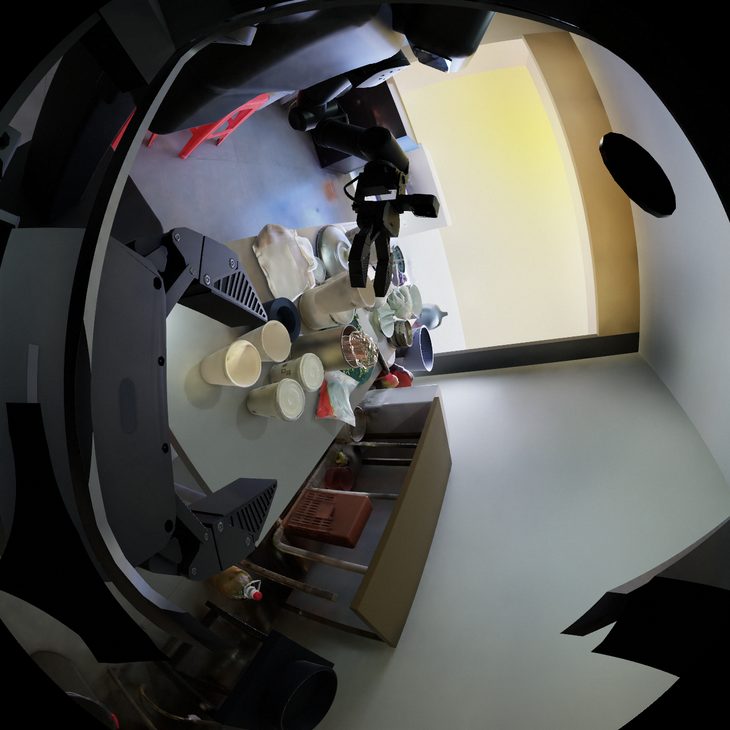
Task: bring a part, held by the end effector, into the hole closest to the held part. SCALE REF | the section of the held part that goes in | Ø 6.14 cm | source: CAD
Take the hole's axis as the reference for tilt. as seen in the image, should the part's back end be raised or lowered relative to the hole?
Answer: it should be lowered.
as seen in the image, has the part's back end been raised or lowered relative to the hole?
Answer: it's been raised.
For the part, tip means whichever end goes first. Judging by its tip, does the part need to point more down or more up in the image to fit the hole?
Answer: up
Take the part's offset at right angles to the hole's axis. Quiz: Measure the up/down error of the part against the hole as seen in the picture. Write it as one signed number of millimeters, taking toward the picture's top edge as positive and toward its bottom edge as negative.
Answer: +16 mm
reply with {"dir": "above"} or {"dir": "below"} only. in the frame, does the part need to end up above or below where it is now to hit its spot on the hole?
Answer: {"dir": "below"}
